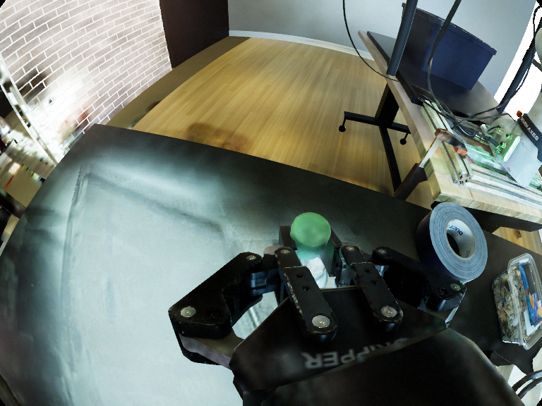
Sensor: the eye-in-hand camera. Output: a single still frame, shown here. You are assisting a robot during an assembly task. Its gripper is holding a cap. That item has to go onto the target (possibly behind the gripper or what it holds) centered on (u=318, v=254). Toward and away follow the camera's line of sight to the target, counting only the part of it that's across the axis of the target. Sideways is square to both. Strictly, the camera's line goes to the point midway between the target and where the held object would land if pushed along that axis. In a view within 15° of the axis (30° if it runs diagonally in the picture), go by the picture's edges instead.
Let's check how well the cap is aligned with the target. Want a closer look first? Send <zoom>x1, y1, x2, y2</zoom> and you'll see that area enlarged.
<zoom>260, 210, 360, 310</zoom>
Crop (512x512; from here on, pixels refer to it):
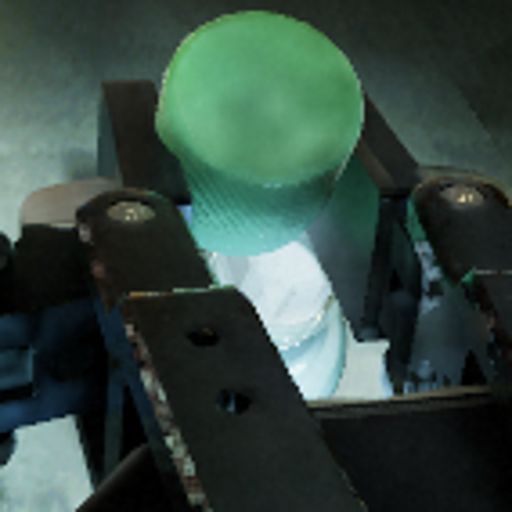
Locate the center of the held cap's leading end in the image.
(237, 174)
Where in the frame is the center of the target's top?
(300, 229)
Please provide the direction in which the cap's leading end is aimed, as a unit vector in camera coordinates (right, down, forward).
[-0.03, 0.58, 0.81]
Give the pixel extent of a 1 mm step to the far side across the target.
5.9
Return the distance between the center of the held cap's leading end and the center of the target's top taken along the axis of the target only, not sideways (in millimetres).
21.7 mm
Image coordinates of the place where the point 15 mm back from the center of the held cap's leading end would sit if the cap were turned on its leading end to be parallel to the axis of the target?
(255, 127)
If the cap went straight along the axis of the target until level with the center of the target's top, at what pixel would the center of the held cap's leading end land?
(215, 228)
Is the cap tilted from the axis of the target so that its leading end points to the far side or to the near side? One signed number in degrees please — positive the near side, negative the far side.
2
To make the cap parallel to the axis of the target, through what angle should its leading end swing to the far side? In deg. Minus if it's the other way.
2
